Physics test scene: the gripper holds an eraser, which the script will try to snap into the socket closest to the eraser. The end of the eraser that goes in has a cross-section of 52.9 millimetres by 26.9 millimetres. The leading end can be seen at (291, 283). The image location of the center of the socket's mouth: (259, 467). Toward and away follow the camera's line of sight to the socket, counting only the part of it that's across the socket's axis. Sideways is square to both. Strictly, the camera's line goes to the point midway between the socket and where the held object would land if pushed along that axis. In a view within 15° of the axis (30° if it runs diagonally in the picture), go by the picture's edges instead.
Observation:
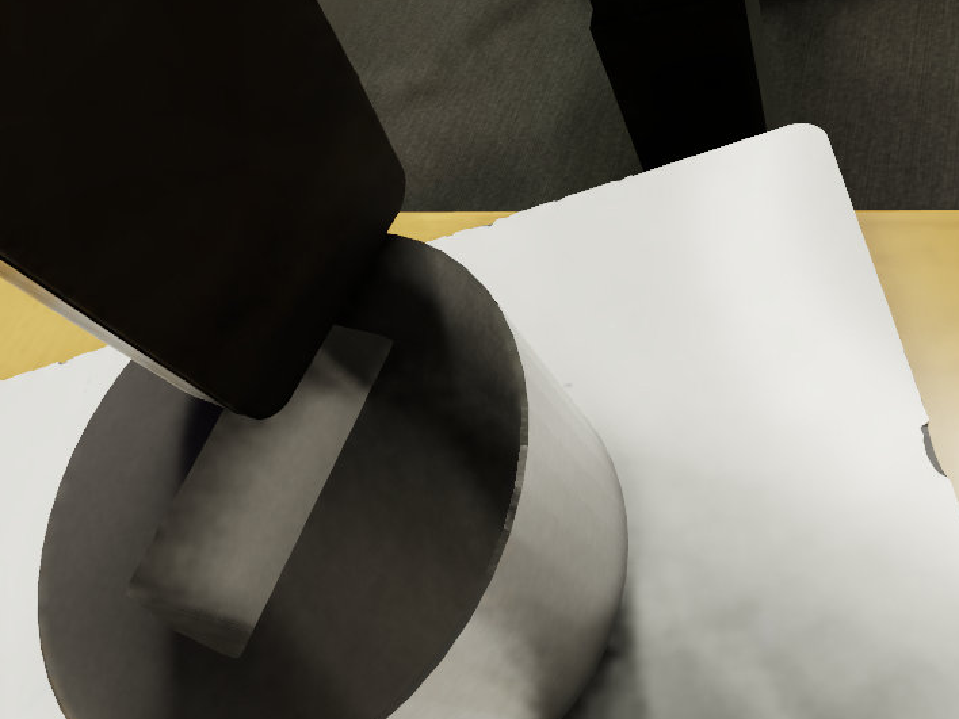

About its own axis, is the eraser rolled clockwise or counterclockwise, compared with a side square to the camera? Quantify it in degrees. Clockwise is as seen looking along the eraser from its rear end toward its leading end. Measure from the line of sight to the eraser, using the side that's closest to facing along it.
counterclockwise, 22°

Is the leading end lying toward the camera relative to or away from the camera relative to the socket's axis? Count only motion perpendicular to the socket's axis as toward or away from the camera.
away

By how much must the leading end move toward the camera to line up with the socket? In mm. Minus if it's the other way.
+18

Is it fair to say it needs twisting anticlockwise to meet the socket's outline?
Yes

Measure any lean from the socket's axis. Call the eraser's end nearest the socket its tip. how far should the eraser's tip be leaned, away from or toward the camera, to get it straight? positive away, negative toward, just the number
-11°

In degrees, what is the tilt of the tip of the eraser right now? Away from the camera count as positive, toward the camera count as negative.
+11°

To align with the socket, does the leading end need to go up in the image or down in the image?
down
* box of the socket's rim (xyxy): [119, 312, 396, 664]
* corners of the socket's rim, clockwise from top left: (276, 312), (396, 337), (237, 664), (119, 599)
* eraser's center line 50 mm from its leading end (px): (99, 78)
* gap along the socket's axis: 3 mm
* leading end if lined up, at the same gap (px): (245, 460)
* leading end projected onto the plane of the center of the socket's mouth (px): (302, 292)
